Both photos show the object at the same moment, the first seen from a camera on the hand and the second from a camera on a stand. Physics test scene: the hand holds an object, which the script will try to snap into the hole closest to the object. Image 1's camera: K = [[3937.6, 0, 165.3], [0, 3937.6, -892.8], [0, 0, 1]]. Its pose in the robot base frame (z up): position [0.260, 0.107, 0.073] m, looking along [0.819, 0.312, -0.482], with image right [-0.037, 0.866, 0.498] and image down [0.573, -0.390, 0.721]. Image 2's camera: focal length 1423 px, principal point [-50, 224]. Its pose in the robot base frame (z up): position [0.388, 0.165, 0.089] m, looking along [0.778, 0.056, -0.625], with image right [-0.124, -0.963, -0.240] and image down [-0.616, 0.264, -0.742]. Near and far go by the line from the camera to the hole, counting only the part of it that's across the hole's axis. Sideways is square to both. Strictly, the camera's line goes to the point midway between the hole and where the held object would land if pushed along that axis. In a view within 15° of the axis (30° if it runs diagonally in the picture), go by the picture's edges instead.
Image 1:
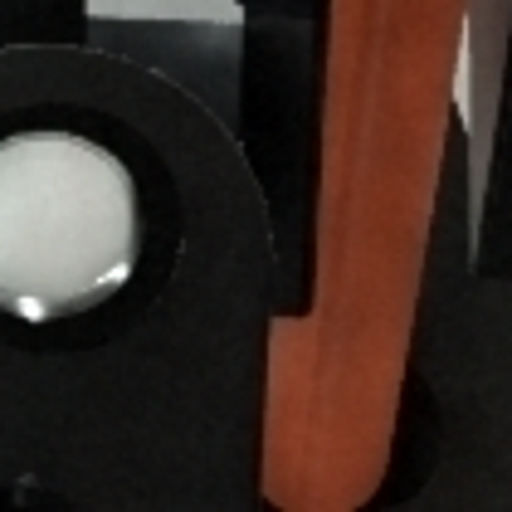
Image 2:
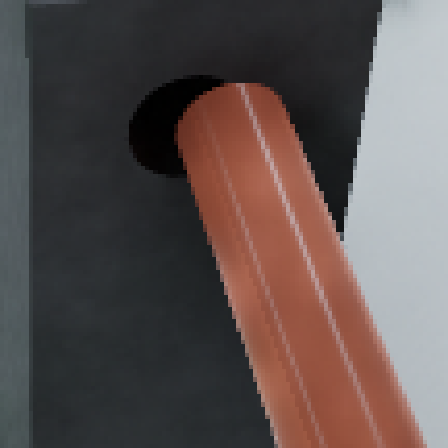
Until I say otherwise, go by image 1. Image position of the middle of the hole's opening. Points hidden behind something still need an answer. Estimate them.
[362, 429]
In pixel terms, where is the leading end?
[316, 446]
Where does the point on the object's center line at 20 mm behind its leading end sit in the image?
[337, 279]
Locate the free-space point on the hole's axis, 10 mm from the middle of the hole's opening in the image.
[378, 370]
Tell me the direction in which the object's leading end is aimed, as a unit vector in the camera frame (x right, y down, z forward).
[-0.02, 0.65, 0.76]
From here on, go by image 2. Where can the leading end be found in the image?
[230, 126]
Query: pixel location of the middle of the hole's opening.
[188, 127]
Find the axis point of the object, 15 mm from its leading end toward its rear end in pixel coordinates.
[292, 286]
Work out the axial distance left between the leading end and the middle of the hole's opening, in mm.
0.8
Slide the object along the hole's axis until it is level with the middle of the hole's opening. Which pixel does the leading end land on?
[227, 120]
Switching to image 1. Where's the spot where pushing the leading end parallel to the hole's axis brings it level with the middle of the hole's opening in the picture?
[315, 451]
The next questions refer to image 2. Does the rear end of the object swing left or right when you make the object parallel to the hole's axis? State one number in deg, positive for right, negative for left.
3.4
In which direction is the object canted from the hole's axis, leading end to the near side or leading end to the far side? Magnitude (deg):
4.9 degrees to the near side
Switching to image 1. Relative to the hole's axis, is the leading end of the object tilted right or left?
Right
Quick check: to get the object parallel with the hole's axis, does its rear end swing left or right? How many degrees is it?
2.3 degrees right
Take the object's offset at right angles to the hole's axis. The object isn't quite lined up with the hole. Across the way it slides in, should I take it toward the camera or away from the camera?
away
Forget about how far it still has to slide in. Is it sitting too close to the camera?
Yes
